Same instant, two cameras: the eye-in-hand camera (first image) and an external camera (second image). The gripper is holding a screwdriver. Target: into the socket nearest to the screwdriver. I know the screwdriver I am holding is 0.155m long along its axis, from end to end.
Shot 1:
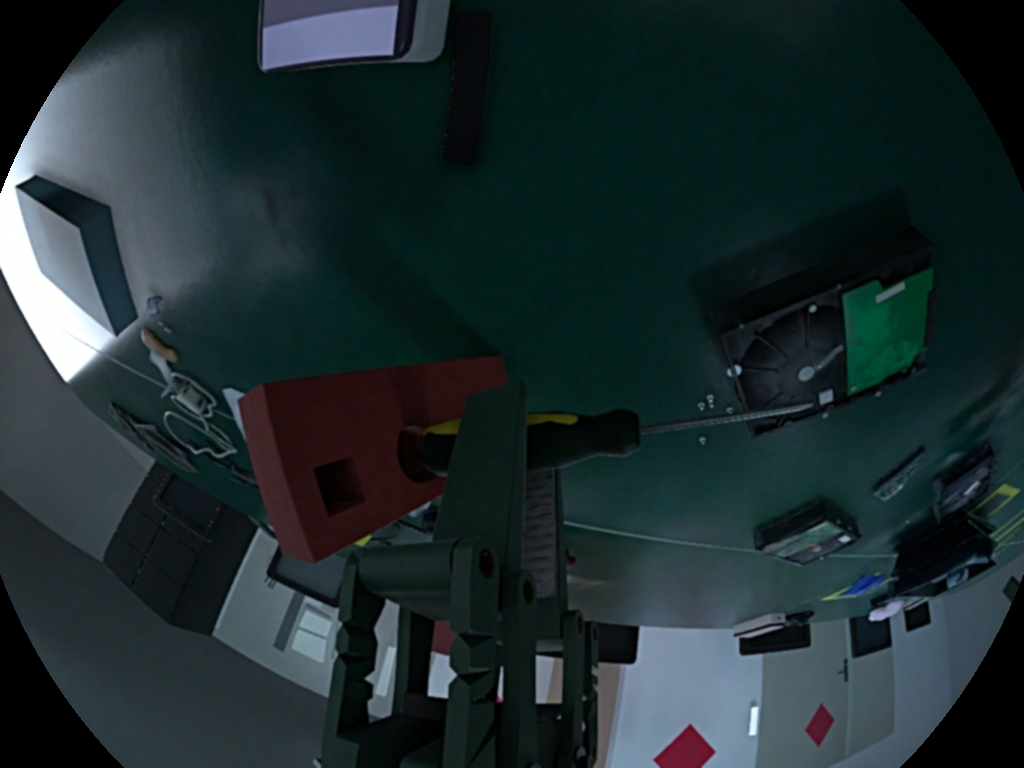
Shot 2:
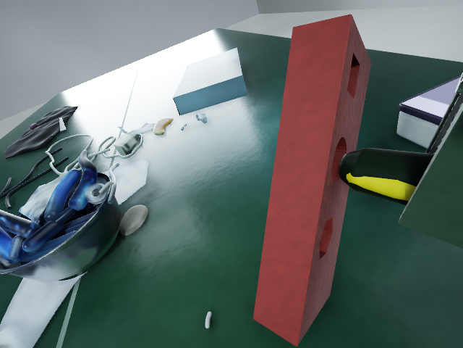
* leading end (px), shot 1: (423, 450)
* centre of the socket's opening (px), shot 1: (418, 454)
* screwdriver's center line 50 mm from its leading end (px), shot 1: (526, 442)
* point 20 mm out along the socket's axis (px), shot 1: (453, 449)
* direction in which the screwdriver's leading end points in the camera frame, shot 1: [-0.90, 0.14, 0.42]
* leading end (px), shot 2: (341, 165)
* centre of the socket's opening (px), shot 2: (339, 160)
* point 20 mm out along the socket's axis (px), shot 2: (382, 165)
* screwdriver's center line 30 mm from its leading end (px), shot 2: (407, 178)
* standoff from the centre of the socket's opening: 1 mm
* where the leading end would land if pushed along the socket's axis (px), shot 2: (339, 165)
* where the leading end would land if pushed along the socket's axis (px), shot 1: (421, 450)
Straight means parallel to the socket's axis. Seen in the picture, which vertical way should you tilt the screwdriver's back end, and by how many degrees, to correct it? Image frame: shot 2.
Up, 3°
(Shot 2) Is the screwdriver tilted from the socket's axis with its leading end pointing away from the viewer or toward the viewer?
away
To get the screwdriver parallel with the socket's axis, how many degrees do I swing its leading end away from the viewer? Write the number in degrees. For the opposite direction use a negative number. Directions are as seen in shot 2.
-5
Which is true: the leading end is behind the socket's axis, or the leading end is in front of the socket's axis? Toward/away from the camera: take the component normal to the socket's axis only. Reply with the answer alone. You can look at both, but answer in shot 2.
behind
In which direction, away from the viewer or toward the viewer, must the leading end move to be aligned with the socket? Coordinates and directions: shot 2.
toward
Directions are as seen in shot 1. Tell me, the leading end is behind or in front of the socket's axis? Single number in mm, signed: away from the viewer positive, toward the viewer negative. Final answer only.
2
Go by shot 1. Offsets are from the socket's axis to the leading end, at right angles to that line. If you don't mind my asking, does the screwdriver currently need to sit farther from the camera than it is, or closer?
closer
